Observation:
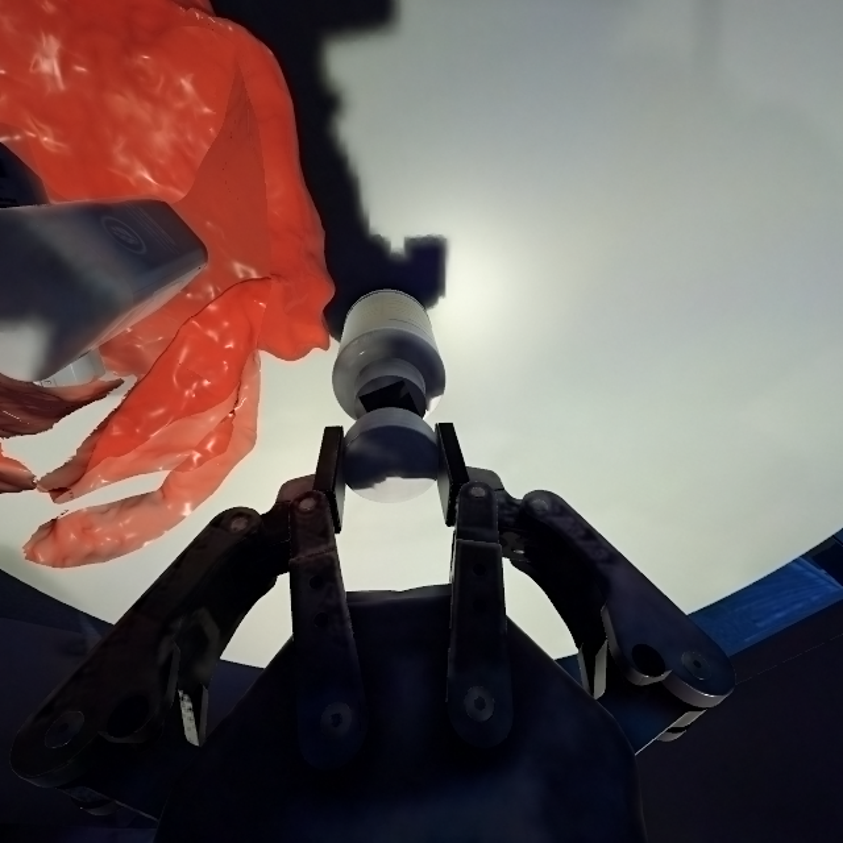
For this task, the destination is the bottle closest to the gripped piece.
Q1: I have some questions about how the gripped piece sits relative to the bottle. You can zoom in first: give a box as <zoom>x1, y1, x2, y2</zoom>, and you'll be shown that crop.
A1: <zoom>310, 360, 470, 520</zoom>
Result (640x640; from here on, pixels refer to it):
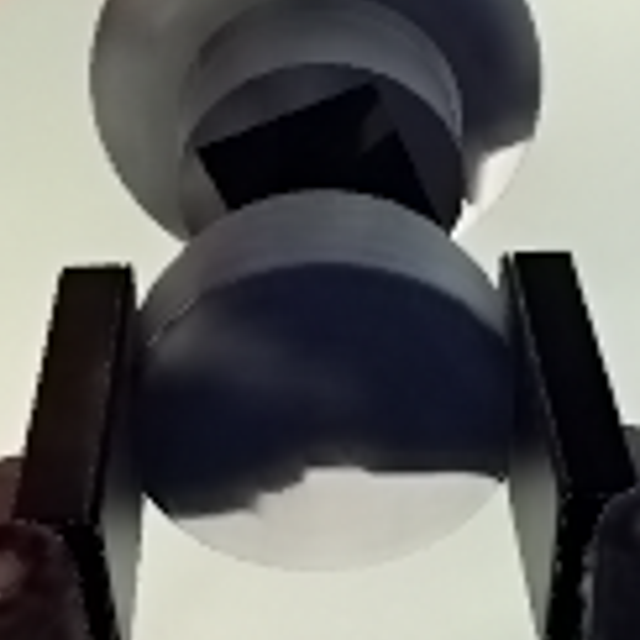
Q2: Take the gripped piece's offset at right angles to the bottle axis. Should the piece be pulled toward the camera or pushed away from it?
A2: pulled
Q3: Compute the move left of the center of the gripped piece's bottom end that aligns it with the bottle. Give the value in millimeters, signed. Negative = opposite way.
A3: 0
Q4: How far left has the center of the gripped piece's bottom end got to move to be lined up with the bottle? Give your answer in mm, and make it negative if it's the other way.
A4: 0
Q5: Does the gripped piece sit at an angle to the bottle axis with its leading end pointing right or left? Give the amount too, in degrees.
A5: 0 degrees
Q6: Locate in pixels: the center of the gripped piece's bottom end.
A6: [322, 335]
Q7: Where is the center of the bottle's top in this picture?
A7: [322, 191]
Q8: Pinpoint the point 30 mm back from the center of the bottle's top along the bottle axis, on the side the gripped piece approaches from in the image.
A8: [327, 360]
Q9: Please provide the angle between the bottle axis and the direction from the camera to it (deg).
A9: 32
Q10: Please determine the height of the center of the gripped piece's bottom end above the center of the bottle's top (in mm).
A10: 13
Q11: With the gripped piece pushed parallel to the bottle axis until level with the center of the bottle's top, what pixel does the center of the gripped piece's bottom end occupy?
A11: [320, 265]
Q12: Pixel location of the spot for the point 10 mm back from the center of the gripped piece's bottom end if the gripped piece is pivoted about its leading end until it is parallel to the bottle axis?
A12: [324, 395]
